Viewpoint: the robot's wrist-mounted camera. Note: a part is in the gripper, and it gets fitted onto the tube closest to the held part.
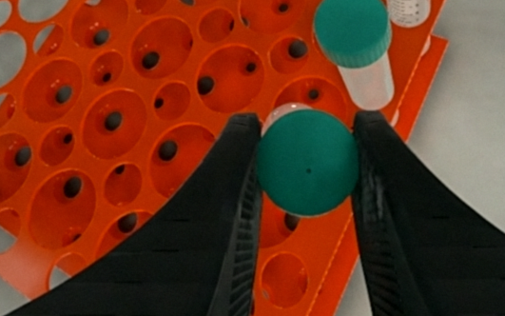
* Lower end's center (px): (307, 164)
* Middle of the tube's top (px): (292, 133)
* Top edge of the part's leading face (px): (307, 115)
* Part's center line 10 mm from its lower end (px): (308, 160)
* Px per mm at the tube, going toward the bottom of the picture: 3.8
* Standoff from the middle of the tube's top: 18 mm
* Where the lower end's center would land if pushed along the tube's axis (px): (322, 178)

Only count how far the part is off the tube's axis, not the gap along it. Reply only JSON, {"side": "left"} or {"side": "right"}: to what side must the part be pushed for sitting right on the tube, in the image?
{"side": "left"}

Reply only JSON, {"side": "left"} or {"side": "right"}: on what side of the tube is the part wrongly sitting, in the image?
{"side": "right"}

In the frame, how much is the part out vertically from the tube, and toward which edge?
12 mm, toward the bottom edge

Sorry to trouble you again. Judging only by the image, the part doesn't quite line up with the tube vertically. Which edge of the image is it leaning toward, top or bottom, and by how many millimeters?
Bottom, 12 mm

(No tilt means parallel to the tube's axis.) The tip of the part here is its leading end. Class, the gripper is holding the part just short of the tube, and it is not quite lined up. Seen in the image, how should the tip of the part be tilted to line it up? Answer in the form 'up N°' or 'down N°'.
down 6°
